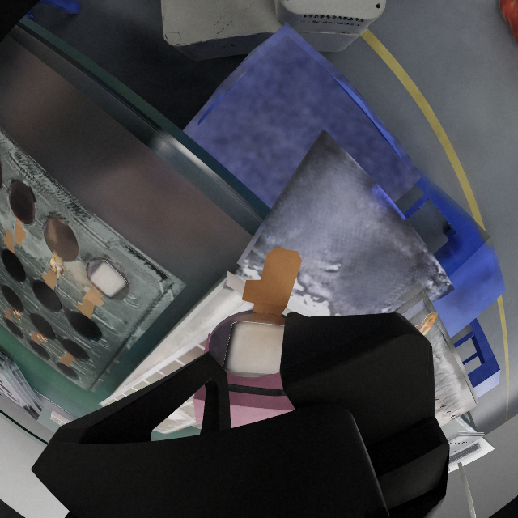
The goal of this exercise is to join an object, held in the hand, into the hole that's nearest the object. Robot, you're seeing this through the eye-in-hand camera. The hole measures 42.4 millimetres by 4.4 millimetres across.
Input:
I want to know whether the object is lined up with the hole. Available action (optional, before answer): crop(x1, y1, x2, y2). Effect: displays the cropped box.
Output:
crop(110, 200, 390, 480)
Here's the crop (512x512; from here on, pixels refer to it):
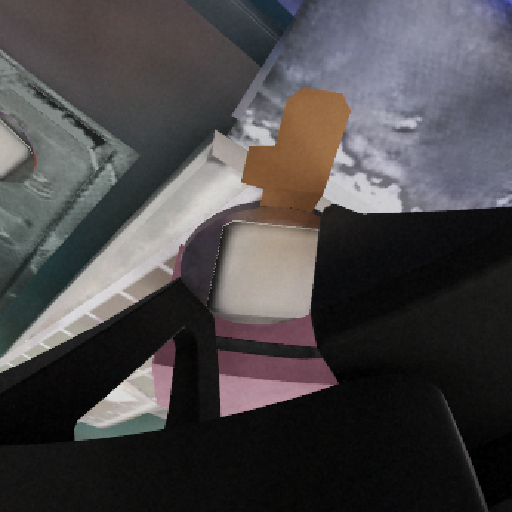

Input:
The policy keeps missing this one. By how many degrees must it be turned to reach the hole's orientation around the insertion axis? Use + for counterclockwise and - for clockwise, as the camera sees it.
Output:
-7°

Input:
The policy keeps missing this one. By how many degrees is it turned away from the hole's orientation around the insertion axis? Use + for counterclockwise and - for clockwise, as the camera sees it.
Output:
7°

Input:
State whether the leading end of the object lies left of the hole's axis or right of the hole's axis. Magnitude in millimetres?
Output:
left, 1.5 mm

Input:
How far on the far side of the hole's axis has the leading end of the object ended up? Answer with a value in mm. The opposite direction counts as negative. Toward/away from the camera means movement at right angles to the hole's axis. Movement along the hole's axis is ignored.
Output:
-6.8

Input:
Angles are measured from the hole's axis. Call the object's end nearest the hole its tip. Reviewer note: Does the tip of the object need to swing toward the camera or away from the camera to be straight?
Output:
The tip needs to swing 5° away from the camera.

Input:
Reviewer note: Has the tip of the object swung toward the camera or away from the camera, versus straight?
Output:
The tip has swung 5° toward the camera.

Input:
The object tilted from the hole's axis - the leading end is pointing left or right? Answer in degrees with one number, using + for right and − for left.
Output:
-1

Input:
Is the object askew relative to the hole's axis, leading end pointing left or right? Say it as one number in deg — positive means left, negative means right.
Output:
1
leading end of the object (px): (252, 321)
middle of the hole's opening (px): (251, 347)
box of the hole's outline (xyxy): [187, 332, 315, 357]
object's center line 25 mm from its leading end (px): (269, 260)
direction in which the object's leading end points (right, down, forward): [-0.19, 0.87, 0.45]
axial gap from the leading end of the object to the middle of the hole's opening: 26.8 mm
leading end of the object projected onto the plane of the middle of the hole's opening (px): (242, 363)
